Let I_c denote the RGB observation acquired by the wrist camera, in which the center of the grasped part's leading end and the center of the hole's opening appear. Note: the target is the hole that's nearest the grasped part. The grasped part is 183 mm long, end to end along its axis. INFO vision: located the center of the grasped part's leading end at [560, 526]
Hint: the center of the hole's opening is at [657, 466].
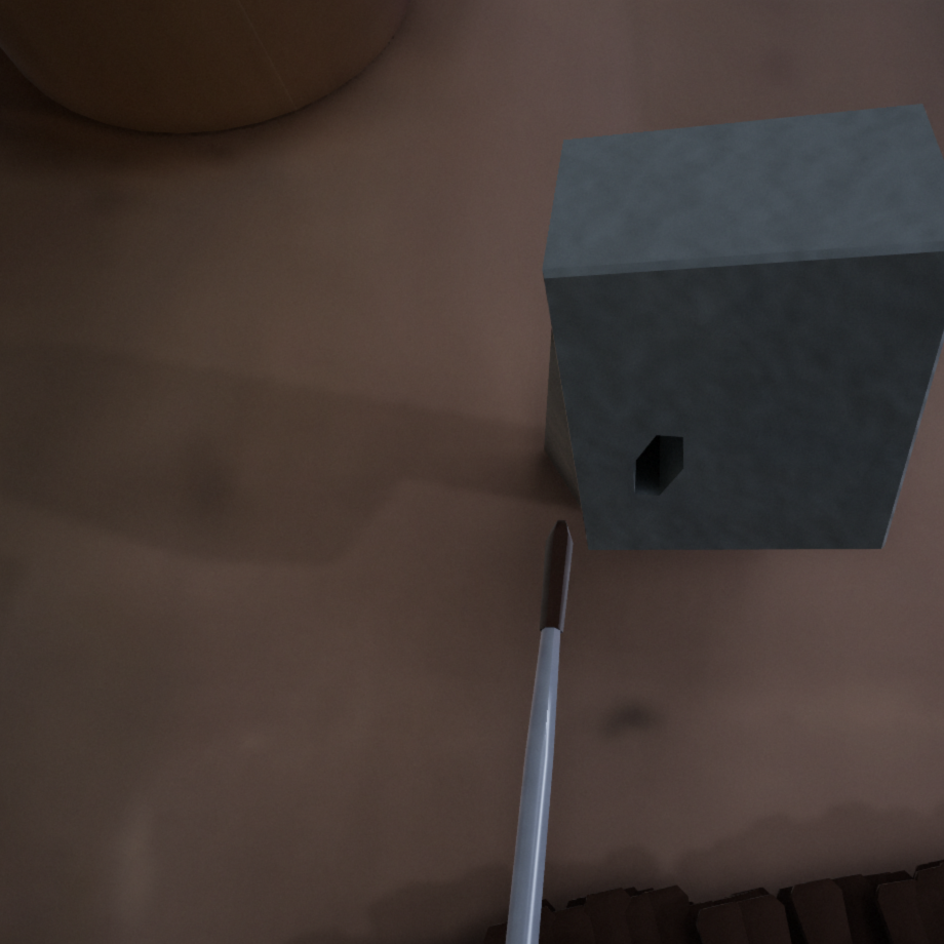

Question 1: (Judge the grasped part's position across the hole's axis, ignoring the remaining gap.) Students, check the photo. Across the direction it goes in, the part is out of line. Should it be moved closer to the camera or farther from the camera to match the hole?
Farther
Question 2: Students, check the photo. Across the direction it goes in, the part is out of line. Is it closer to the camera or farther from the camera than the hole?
Closer
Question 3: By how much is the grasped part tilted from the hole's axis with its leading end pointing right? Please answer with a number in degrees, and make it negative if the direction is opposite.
+1
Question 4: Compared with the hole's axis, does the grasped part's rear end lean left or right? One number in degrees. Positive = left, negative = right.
+1
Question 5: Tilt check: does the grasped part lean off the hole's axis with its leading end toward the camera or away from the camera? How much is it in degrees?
21° toward
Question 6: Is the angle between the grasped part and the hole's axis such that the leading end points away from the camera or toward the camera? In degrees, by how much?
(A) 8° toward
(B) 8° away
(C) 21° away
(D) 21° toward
D
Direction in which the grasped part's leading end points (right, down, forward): [0.10, -0.95, 0.28]
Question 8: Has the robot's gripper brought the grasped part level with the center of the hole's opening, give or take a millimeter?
No
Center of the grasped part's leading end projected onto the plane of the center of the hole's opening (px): [568, 456]
